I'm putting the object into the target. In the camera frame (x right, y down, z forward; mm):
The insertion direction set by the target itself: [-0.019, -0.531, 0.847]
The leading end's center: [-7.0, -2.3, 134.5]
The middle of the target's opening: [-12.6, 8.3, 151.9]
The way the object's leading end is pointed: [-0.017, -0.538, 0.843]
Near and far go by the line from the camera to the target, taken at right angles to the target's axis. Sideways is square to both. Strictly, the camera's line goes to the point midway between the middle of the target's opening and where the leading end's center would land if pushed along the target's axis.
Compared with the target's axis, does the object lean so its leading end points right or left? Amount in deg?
0°

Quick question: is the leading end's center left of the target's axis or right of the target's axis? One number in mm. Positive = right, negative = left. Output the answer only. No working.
3.7

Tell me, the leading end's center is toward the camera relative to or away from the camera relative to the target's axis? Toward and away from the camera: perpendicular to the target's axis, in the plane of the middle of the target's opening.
Toward
